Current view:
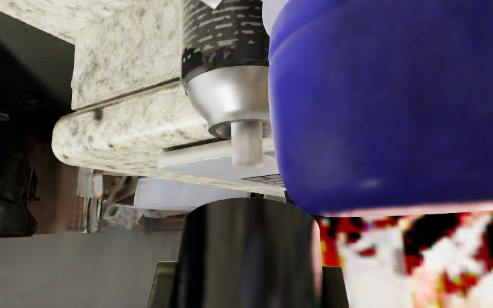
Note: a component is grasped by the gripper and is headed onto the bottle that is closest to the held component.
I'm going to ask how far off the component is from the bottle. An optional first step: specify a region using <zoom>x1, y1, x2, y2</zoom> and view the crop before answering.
<zoom>130, 98, 340, 308</zoom>
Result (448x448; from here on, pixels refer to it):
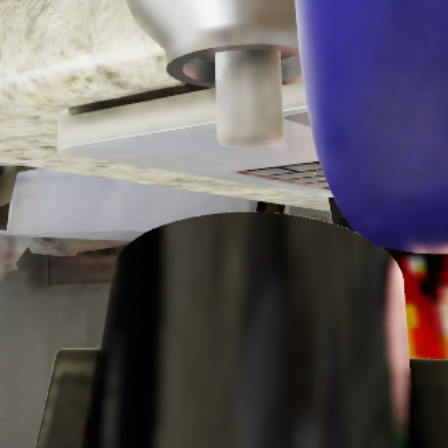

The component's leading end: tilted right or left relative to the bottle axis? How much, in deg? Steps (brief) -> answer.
Leading end at (257, 285)
20 mm back along its center line: (253, 397)
If it were straight, that would be at (261, 402)
The difference has a component of 7.6 px left
At about 5.91 px/mm, that's 7.6 / 5.91 = 1.3 mm
Its rear end leans asin(1.3 / 20) = 4° that way, so its leading end points right
Answer: 4 degrees right

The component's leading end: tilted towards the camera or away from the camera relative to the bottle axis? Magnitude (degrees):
26 degrees away

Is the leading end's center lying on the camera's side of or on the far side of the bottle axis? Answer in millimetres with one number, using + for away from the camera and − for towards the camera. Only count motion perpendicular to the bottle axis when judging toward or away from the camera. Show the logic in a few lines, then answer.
Leading end at (257, 285), bottle at (250, 144)
Gap along the axis ≈ 24.9 mm
Pushed straight on, it lands at (252, 149)
Its miss has a component of 5.1 px away from the camera
Scale that way ≈ 0.95 px/mm
Offset = 5.1 / 0.95 = 5.4 mm
Answer: 5.4
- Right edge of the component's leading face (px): (402, 289)
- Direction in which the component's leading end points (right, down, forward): [0.04, -0.79, 0.62]
